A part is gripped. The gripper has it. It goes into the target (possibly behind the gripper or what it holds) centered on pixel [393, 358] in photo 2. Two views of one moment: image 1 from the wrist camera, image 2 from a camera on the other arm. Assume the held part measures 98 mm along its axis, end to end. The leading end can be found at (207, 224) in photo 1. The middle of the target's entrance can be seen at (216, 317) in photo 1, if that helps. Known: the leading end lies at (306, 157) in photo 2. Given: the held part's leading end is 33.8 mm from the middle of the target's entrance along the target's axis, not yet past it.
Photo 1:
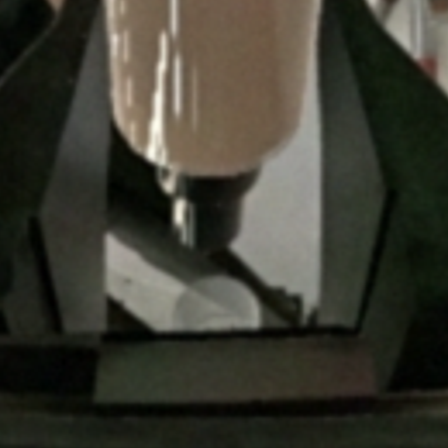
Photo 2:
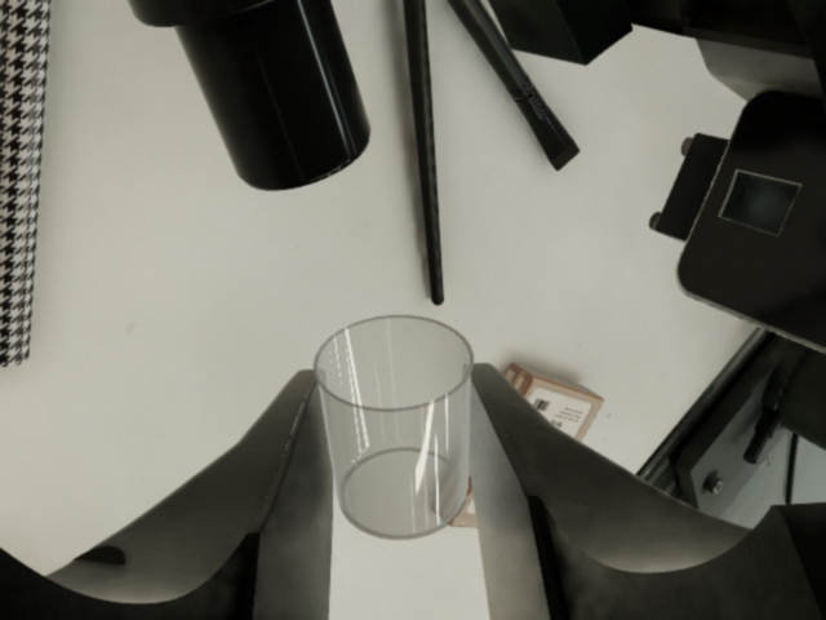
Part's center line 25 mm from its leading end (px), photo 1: (208, 150)
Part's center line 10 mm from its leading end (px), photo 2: (276, 77)
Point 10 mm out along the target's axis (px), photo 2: (389, 299)
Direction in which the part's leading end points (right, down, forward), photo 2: [0.26, 0.77, 0.59]
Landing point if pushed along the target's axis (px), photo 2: (333, 389)
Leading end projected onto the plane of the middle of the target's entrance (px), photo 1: (216, 280)

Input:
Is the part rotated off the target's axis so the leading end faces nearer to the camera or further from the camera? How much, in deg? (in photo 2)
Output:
3° further

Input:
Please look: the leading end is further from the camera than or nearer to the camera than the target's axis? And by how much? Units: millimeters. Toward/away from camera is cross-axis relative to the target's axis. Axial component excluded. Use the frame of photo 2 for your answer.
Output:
6 mm nearer

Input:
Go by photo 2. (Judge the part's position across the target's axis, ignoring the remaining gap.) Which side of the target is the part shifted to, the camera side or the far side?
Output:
The camera side, 6 mm.

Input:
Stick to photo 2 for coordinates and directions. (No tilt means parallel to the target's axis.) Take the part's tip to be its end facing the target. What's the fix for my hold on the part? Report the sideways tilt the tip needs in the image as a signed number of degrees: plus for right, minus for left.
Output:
-13°

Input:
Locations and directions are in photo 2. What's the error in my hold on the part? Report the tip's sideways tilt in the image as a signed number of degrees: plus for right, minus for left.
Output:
13°
